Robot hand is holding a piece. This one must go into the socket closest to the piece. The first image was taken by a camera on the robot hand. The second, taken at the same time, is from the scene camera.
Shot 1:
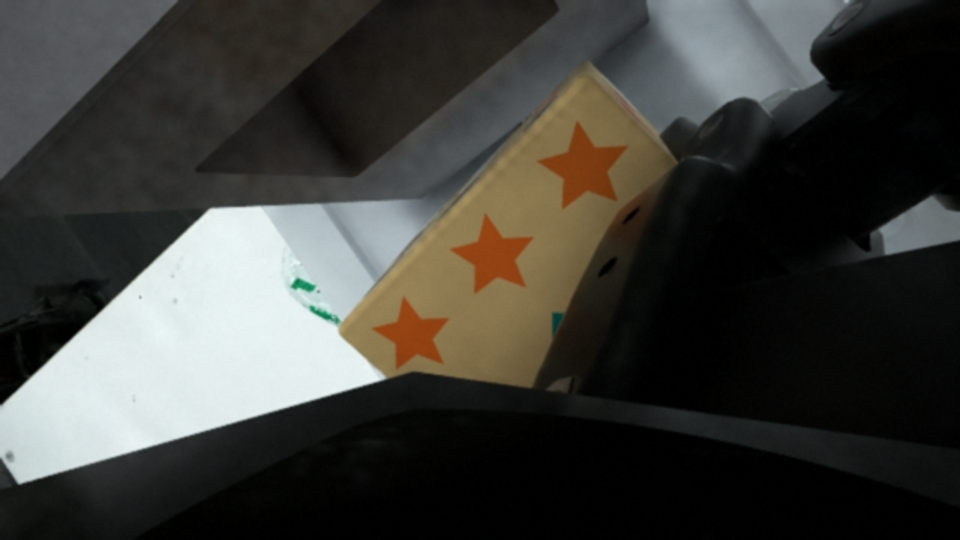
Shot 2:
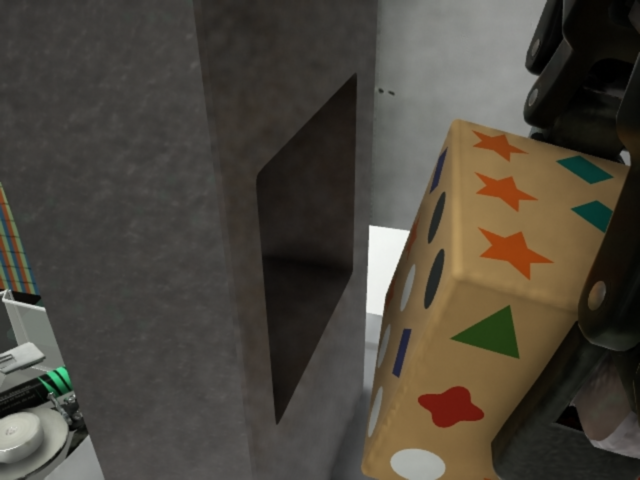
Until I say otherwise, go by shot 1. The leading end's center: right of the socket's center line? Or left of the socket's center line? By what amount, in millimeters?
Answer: Right, 0.5 mm

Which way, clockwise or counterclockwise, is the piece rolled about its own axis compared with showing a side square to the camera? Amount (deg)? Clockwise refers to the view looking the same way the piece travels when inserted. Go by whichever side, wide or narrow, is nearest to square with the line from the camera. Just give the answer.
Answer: Counterclockwise, 14°

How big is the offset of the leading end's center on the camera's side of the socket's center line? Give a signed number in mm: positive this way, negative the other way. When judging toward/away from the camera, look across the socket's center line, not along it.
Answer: -8.0

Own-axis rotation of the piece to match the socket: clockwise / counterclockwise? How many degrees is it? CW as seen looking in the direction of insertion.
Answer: Clockwise, 2°

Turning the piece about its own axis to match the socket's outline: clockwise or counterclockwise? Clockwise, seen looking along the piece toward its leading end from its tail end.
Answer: Clockwise

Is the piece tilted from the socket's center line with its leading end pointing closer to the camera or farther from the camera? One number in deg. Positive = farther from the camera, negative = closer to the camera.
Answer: -11

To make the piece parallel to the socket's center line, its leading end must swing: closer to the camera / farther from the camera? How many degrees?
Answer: Farther, 11°

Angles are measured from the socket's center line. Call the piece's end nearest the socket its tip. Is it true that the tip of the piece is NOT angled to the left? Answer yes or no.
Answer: no

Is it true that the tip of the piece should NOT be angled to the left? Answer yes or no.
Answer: yes

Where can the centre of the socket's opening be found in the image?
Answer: (403, 78)

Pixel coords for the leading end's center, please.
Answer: (475, 176)

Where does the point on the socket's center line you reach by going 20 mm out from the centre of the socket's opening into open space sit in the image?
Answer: (466, 168)

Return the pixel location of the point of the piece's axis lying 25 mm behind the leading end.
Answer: (568, 266)

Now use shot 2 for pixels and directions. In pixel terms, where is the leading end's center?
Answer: (407, 287)

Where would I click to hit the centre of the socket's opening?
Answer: (319, 238)

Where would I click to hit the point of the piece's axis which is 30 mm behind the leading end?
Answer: (541, 325)

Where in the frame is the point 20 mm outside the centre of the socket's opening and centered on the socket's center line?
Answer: (408, 253)

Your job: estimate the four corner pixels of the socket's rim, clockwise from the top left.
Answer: (357, 70), (352, 272), (276, 428), (255, 175)

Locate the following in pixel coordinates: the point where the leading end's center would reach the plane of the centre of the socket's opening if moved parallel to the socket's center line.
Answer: (317, 270)

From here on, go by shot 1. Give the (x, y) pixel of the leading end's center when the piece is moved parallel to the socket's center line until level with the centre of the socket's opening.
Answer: (414, 89)

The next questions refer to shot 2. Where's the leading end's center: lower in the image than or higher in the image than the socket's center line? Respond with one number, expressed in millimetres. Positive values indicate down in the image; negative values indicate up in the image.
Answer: 7.2

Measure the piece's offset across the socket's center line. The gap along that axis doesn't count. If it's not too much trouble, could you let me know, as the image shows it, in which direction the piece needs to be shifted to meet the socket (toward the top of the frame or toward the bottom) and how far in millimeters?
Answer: Toward the top of the frame, 7.2 mm
